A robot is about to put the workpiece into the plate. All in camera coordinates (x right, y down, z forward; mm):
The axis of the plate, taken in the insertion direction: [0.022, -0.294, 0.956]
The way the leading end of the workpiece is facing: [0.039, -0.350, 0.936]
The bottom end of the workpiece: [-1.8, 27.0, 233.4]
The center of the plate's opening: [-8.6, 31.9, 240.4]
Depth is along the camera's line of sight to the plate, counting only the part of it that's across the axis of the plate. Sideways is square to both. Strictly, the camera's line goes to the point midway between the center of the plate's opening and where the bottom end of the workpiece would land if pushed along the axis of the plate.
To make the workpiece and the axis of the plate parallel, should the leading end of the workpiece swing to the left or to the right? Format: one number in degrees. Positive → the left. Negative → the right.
1
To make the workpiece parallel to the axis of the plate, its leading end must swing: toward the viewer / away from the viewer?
Away
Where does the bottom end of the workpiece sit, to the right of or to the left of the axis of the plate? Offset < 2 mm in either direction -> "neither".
Right
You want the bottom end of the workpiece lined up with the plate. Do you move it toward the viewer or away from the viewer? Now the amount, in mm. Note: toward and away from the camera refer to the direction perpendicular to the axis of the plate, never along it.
7.4 mm away
